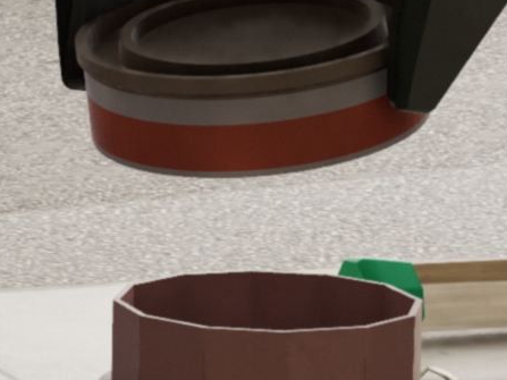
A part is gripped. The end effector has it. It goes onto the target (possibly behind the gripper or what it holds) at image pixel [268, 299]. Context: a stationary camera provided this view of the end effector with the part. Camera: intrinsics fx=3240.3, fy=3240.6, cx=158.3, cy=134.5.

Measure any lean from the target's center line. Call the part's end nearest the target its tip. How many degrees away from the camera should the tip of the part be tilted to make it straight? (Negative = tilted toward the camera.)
-10°

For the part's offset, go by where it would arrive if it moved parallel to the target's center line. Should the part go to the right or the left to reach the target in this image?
The right

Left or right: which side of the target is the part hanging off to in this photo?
left

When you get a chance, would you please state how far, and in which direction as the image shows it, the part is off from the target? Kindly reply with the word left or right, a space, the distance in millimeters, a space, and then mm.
left 2.4 mm

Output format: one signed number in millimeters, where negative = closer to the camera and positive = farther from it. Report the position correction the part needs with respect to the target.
-6.6

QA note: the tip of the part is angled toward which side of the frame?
Right

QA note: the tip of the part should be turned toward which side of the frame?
Left
